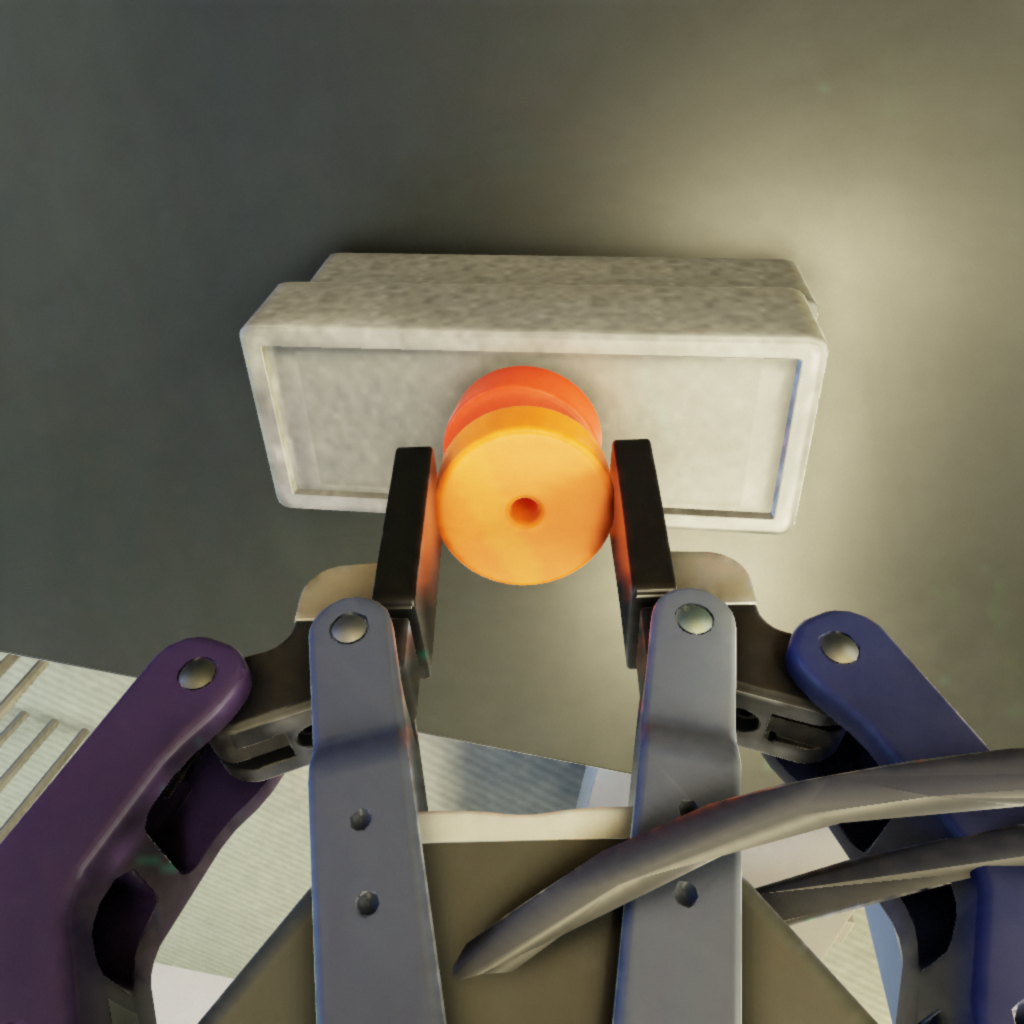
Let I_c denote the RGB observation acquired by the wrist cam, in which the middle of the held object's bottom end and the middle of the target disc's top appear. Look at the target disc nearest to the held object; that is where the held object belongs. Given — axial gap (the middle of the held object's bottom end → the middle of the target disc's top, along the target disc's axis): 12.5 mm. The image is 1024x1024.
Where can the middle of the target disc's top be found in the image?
(519, 459)
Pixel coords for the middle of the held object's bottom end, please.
(523, 484)
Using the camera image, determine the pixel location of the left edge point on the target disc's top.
(442, 439)
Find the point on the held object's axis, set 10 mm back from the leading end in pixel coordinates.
(524, 508)
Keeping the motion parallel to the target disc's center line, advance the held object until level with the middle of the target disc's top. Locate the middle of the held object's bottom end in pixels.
(531, 453)
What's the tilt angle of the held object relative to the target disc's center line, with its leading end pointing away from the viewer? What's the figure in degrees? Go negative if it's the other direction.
6
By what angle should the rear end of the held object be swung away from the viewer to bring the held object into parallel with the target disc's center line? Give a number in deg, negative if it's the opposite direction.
6
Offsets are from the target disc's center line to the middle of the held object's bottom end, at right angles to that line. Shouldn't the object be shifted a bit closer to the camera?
No
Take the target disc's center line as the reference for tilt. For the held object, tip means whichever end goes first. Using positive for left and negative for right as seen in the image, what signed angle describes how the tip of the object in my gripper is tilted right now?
7°
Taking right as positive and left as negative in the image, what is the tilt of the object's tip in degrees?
-7°
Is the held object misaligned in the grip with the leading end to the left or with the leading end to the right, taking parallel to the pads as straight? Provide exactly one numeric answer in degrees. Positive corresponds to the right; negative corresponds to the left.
0
